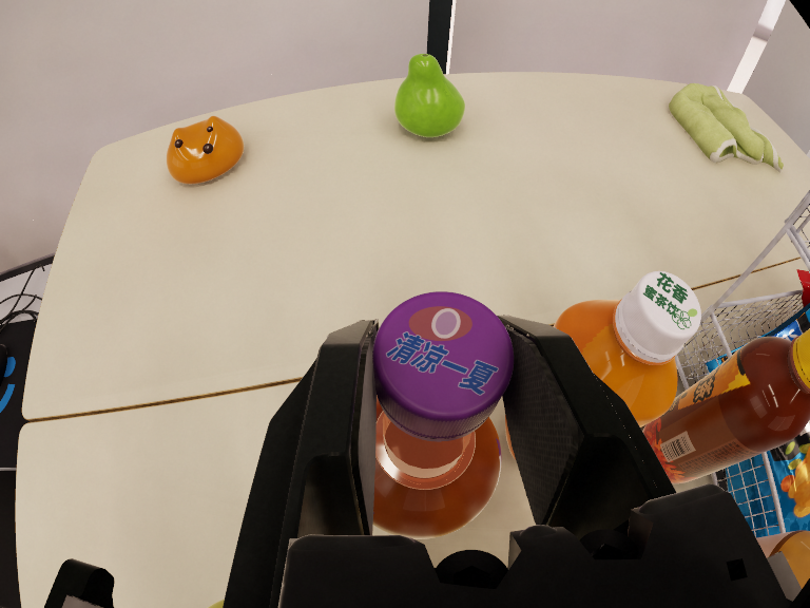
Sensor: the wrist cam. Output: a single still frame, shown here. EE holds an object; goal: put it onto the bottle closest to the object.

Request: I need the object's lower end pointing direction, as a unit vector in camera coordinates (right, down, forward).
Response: [-0.01, 0.53, 0.85]
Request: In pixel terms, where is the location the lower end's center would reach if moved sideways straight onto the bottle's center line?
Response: [431, 405]
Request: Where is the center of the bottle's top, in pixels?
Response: [427, 424]
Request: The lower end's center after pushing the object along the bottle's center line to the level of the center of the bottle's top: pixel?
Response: [433, 403]
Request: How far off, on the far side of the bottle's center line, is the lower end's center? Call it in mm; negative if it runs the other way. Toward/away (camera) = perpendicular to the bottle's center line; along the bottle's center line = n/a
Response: +6
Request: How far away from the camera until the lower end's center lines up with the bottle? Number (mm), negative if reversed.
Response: -6
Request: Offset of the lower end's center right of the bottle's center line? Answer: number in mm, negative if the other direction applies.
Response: 0
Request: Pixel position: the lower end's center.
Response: [437, 381]
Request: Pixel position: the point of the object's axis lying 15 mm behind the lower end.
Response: [443, 355]
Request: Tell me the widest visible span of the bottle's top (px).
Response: 90 px
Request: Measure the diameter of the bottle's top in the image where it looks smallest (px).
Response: 85 px
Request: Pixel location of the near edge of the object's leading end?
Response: [426, 441]
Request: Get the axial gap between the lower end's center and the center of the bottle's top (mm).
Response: 16 mm
